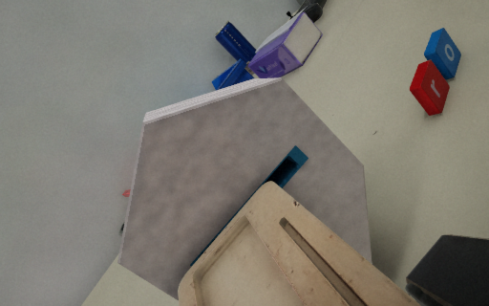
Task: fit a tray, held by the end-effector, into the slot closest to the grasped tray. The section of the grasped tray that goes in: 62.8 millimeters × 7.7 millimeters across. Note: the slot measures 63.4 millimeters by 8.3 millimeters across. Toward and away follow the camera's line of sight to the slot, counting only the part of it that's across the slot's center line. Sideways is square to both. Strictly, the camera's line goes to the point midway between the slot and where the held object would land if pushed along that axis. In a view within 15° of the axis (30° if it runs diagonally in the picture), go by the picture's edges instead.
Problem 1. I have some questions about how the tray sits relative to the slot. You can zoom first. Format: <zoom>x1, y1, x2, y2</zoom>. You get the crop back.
<zoom>120, 76, 350, 306</zoom>
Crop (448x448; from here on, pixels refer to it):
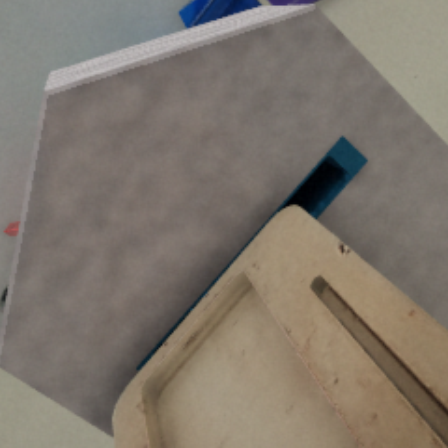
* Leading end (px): [212, 309]
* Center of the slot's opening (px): [253, 263]
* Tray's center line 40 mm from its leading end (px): [258, 410]
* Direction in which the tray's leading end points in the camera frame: [-0.24, -0.19, 0.95]
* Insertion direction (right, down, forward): [-0.26, -0.21, 0.94]
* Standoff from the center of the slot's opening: 4.9 mm
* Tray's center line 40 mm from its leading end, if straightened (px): [261, 412]
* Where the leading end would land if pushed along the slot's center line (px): [207, 300]
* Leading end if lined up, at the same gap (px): [259, 271]

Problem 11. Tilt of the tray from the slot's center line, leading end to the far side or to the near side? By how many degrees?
Far side, 1°

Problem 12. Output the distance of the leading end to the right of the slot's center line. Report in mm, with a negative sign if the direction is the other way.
-13.9

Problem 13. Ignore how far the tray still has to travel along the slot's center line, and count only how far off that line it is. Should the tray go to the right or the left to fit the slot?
It should go to the right.

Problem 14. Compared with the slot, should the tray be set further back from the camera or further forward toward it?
Further forward

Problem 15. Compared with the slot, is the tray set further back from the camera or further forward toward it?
Further back
